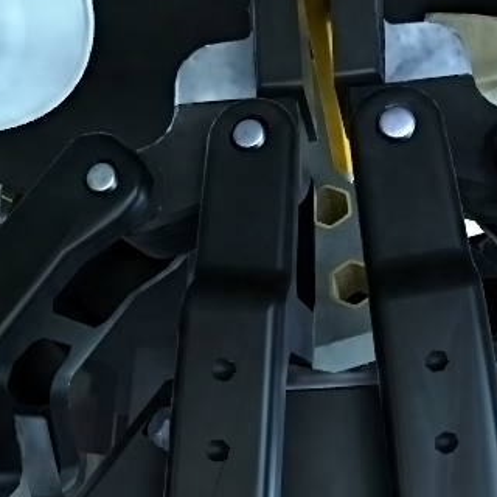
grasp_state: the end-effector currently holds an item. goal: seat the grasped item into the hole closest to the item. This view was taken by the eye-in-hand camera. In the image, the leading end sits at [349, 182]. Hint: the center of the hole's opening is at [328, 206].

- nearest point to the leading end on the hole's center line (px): [324, 193]
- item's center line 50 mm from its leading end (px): [335, 87]

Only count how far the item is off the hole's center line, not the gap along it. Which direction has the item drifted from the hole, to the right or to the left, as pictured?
It has drifted to the right.

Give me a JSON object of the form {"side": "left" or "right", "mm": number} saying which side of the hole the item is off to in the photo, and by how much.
{"side": "right", "mm": 7.6}
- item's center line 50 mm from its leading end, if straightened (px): [330, 79]
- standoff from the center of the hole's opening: 8.9 mm
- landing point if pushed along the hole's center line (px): [352, 195]

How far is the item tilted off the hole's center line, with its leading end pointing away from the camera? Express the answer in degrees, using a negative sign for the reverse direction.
3

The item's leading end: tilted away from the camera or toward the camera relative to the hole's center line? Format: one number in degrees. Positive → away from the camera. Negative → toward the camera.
3
